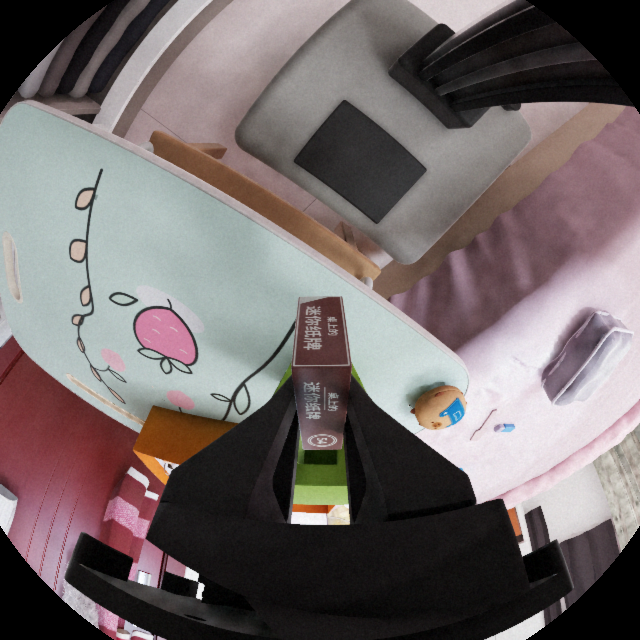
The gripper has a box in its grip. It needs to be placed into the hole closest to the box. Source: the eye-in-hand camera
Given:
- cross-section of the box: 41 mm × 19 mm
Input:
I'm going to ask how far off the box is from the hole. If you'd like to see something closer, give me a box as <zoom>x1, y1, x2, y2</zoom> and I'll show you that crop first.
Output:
<zoom>220, 280, 480, 540</zoom>
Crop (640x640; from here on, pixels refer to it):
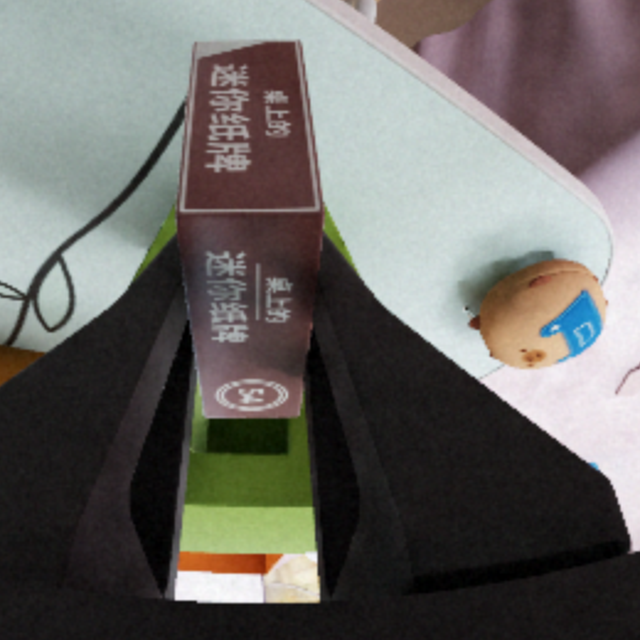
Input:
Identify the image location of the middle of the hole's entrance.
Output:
x=243, y=372
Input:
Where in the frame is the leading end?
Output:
x=250, y=334
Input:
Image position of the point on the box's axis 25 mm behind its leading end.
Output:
x=250, y=264
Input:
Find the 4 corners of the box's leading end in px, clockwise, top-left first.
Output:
x=209, y=261, x=289, y=260, x=299, y=418, x=203, y=419
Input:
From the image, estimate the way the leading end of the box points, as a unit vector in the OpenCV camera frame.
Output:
[0.01, 0.79, 0.61]
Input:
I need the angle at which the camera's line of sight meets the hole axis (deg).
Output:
29.6°
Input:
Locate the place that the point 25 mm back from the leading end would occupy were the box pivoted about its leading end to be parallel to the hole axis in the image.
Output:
x=247, y=262
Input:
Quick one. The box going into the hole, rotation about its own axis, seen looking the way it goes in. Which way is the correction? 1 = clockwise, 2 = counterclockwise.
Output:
1
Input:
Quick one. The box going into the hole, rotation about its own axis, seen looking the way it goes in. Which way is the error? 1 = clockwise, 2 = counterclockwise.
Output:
2
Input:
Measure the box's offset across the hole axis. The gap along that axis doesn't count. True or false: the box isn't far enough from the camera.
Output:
True
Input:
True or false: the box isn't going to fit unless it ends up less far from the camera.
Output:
False
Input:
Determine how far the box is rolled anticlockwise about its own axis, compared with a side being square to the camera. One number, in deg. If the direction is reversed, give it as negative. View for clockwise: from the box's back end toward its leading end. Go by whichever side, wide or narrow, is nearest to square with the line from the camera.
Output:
0.2
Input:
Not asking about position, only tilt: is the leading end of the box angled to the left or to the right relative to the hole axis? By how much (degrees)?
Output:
left, 1.0°
